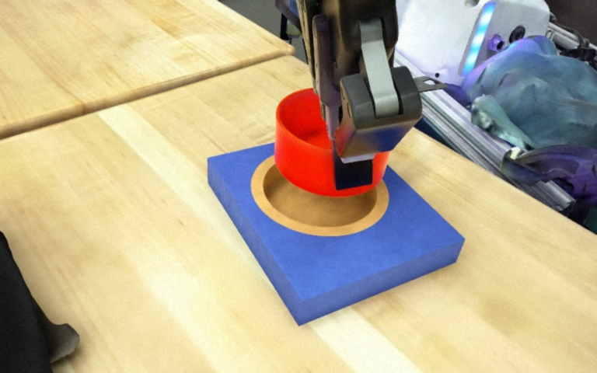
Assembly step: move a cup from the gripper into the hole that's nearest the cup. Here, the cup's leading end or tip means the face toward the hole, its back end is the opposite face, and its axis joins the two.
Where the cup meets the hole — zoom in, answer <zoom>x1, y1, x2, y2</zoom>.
<zoom>200, 20, 450, 270</zoom>
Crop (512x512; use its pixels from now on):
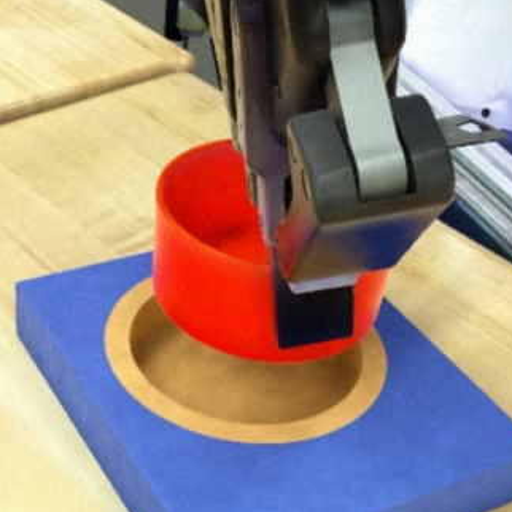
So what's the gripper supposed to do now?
Shift the cup 3.3 mm to the left and 12.6 mm toward the viewer. Then slide it straight in.
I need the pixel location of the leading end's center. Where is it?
(264, 294)
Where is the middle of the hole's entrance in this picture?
(246, 343)
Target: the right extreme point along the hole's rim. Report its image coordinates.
(362, 361)
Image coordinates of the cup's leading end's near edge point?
(254, 364)
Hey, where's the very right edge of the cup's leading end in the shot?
(374, 312)
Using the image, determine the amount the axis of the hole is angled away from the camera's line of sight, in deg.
51
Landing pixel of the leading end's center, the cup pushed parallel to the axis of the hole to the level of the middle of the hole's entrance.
(260, 320)
